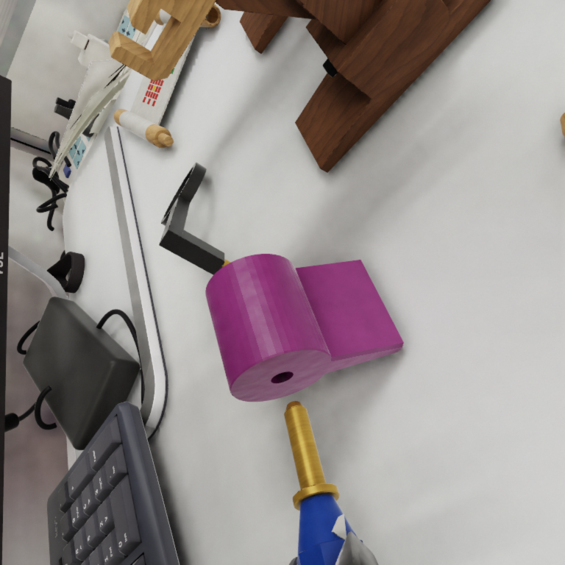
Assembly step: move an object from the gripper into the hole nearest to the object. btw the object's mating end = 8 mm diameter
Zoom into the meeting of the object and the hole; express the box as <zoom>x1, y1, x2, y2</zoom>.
<zoom>260, 350, 430, 520</zoom>
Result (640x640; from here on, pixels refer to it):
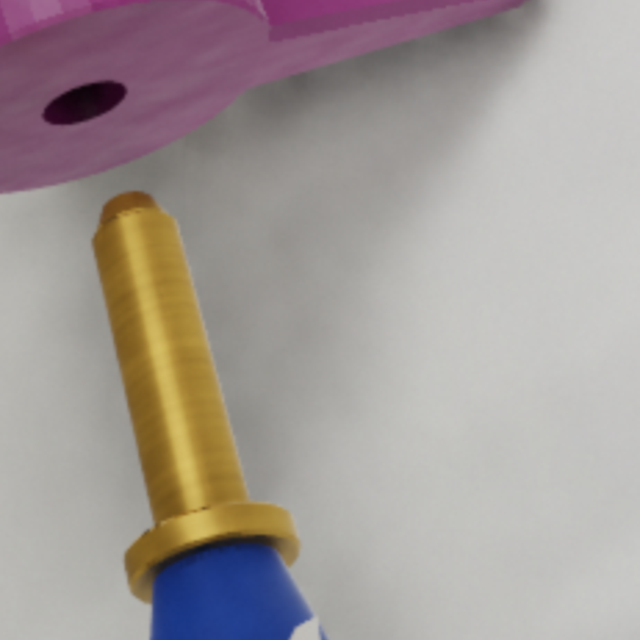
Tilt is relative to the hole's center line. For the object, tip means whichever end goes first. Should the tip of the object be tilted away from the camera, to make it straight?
No
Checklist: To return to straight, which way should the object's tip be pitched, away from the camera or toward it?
The tip should be pitched 10° toward the camera.
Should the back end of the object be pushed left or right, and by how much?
Right, 4°
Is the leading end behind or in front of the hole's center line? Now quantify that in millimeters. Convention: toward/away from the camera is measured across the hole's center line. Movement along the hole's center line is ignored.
In front, 4.7 mm
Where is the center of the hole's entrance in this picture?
(84,103)
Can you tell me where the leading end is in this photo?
(127,203)
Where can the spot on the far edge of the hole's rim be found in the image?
(90,119)
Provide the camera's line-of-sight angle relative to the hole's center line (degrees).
67°
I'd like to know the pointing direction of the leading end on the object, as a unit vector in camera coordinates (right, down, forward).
[-0.20, -0.70, 0.69]
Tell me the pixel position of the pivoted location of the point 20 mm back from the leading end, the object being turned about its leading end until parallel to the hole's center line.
(199,419)
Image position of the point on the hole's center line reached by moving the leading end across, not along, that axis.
(123,222)
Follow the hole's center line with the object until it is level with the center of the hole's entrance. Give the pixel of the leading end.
(87,82)
